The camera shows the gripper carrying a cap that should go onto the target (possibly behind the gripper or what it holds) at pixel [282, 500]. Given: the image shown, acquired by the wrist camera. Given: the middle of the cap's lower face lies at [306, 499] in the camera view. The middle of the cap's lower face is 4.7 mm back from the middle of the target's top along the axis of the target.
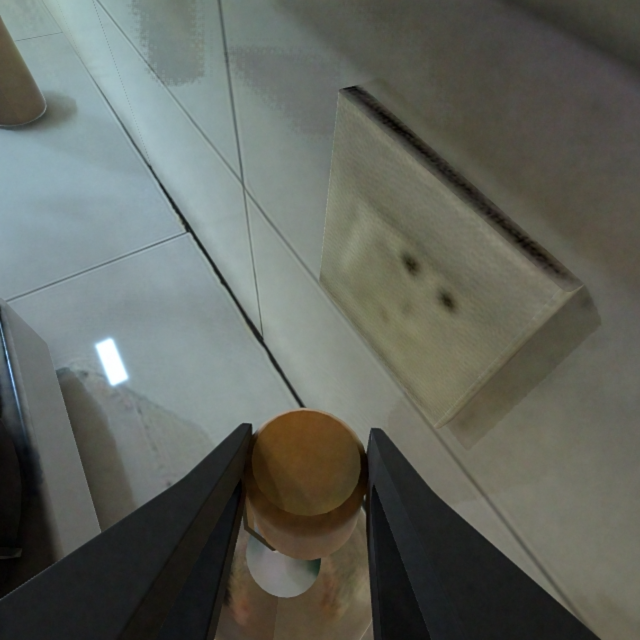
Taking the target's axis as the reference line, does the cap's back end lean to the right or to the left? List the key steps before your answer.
Leading end at [306, 499]
20 mm back along its center line: [310, 472]
If it were straight, that would be at [308, 489]
The difference has a component of 1.9 px to the right
At about 3.64 px/mm, that's 1.9 / 3.64 = 0.5 mm
Its back end leans asin(0.5 / 20) = 1° that way, so its leading end points to the left
Answer: Right

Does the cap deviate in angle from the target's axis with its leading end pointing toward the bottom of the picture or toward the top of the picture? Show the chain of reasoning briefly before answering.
Leading end at [306, 499]
20 mm back along its center line: [310, 472]
If it were straight, that would be at [308, 489]
The difference has a component of 17.0 px toward the top of the picture
At about 3.89 px/mm, that's 17.0 / 3.89 = 4.4 mm
Its back end leans asin(4.4 / 20) = 13° that way, so its leading end points toward the bottom of the picture
Answer: Down

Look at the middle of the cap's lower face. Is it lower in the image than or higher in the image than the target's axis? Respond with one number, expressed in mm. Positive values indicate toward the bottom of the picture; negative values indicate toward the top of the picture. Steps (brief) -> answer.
Leading end at [306, 499], target at [282, 500]
Gap along the axis ≈ 4.7 mm
Pushed straight on, it lands at [305, 501]
Its miss has a component of 0.3 px toward the bottom of the picture
Scale that way ≈ 3.37 px/mm
Offset = 0.3 / 3.37 = 0.1 mm
Answer: 0.1

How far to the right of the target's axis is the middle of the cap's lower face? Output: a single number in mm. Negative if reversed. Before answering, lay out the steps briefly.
Leading end at [306, 499], target at [282, 500]
Gap along the axis ≈ 4.7 mm
Pushed straight on, it lands at [305, 501]
Its miss has a component of 22.7 px to the right
Scale that way ≈ 3.09 px/mm
Offset = 22.7 / 3.09 = 7.3 mm
Answer: 7.3

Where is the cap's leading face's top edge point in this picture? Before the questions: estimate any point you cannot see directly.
[306, 448]

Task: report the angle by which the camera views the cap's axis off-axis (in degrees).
20°
